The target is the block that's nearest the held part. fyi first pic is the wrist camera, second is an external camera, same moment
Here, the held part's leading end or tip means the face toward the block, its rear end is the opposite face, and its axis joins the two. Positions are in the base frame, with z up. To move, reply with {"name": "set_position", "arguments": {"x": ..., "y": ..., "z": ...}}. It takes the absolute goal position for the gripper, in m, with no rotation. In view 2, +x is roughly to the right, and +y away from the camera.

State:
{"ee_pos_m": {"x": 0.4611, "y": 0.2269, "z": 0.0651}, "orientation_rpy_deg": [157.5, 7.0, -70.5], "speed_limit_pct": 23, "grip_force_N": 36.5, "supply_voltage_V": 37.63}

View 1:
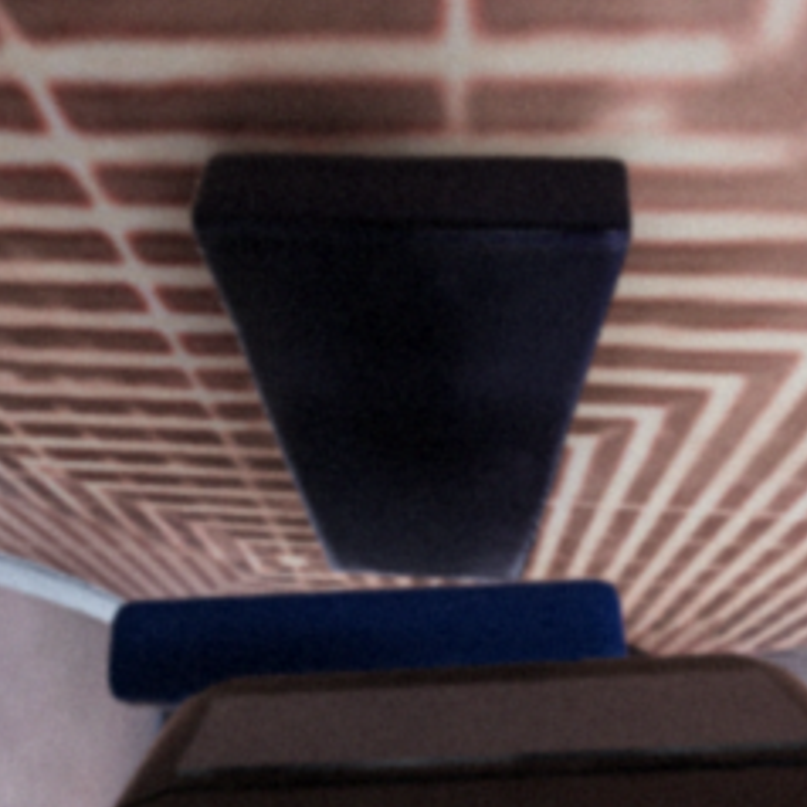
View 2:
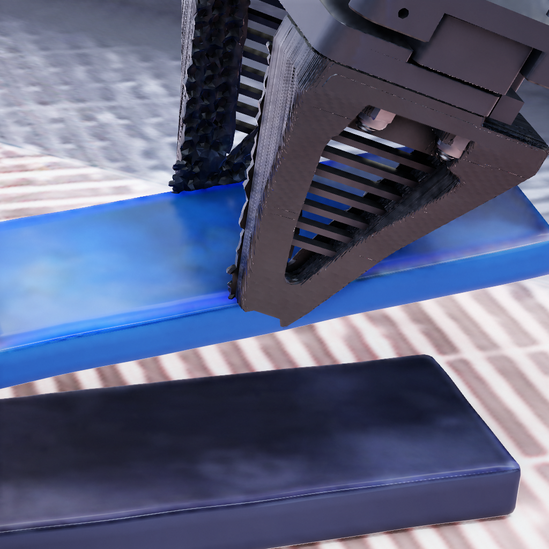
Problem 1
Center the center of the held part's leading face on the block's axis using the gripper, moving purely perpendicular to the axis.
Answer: {"name": "set_position", "arguments": {"x": 0.4571, "y": 0.2250, "z": 0.0651}}
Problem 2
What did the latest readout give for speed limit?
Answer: 23%
